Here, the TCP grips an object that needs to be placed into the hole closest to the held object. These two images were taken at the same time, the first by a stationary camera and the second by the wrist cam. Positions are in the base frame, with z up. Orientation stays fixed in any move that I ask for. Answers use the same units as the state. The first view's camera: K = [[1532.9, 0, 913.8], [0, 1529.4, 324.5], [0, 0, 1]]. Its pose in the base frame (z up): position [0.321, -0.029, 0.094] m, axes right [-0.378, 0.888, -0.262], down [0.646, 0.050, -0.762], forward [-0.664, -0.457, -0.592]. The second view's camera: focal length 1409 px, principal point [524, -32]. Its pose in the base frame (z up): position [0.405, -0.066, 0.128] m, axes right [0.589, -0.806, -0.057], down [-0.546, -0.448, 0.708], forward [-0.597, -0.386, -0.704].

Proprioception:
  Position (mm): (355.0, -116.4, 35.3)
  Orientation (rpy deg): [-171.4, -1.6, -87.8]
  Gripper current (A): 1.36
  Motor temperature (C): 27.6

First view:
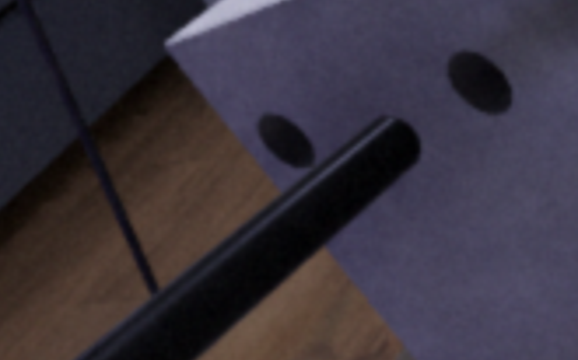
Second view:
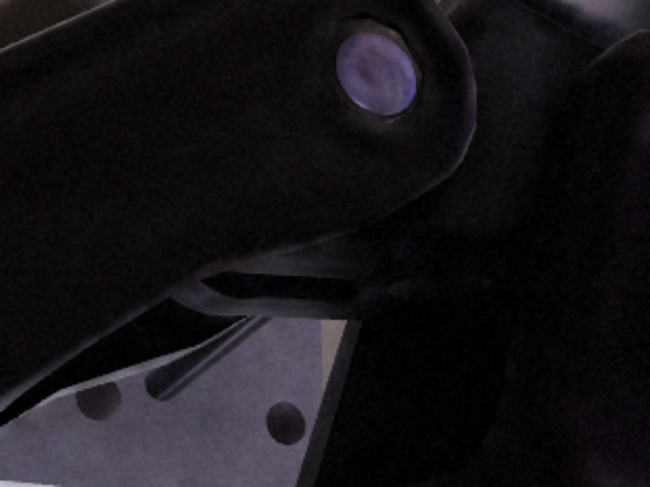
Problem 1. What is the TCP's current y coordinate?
-116.4
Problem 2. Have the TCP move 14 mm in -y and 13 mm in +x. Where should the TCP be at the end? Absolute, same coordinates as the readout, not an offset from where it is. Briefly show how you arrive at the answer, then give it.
Now at (355.0, -116.4, 35.3)
Move by (13.0, -14.0, 0.0)
x: 355.0 + 13.0 = 368.0
y: -116.4 - 14.0 = -130.4
z: 35.3 + 0.0 = 35.3
Final answer: (368.0, -130.4, 35.3)
